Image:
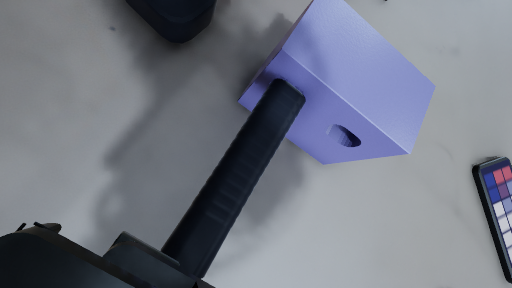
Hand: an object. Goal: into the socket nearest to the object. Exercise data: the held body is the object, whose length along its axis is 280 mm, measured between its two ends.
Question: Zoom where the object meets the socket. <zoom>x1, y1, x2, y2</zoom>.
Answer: <zoom>190, 40, 350, 200</zoom>
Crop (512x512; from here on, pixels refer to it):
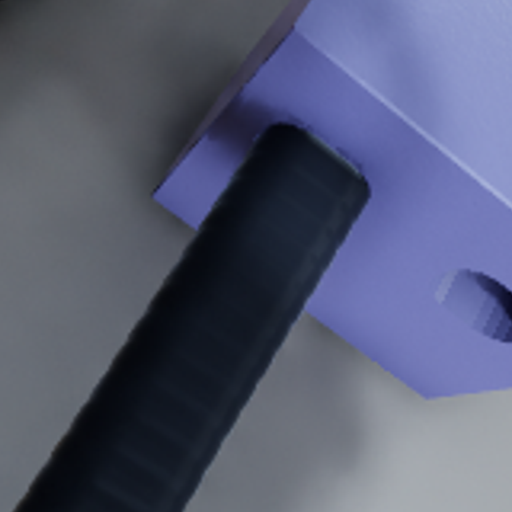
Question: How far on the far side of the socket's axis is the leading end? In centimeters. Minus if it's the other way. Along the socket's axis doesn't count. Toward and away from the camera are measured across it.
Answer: -0.4
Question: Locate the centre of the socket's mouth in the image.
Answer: (310,170)
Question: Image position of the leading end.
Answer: (314,165)
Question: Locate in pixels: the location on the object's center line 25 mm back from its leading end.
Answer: (263,248)
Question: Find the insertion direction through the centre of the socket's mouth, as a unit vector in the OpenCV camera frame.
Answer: [0.50, -0.81, 0.31]
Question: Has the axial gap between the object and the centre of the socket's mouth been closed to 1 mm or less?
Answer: Yes
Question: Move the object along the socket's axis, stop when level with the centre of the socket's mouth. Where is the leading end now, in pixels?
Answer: (315,163)
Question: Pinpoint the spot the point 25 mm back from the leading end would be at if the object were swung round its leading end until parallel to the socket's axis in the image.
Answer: (262,249)
